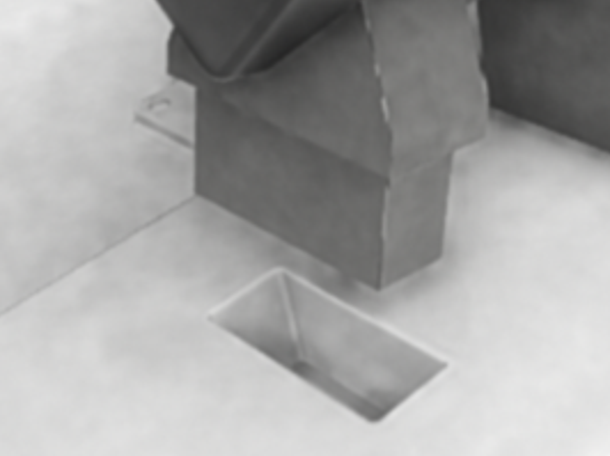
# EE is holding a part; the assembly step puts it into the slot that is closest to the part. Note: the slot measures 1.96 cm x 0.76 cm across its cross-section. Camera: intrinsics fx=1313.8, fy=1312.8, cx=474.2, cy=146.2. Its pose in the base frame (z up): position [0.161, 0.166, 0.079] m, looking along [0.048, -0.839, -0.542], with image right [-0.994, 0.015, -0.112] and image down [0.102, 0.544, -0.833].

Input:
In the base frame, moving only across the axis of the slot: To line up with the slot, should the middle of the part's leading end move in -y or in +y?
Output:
+y
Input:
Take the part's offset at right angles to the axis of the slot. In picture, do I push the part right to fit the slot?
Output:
No
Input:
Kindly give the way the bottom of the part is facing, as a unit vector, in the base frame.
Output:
[0.22, 0.14, -0.97]
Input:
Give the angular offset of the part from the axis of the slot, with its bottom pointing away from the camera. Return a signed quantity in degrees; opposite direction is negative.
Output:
-5
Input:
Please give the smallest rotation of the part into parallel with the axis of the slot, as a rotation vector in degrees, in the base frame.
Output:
[-8, 13, 0]
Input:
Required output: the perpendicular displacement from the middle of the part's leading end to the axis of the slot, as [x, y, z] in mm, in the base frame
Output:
[1.0, 1.3, 0.0]
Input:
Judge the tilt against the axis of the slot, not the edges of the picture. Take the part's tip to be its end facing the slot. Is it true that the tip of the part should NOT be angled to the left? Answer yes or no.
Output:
yes
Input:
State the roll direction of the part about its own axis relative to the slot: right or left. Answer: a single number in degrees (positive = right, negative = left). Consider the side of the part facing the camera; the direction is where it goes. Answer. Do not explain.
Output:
5
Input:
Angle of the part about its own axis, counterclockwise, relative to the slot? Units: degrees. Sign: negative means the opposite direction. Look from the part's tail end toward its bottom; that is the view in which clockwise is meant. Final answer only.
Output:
5
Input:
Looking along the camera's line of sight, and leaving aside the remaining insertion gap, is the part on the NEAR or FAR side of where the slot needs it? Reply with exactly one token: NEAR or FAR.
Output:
FAR
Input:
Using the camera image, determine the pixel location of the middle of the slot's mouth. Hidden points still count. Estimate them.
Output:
[322, 338]
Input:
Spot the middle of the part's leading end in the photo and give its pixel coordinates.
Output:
[314, 224]
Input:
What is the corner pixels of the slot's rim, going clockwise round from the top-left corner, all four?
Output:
[204, 315], [278, 265], [449, 362], [374, 423]
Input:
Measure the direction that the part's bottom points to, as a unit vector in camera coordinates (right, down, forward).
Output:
[-0.11, 0.90, 0.42]
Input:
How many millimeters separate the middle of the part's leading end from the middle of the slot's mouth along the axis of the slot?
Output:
9.6 mm
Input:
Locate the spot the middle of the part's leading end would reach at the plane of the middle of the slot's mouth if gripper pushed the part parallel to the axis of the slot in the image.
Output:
[336, 325]
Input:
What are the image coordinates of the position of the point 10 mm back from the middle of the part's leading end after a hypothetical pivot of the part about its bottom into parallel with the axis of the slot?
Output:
[288, 106]
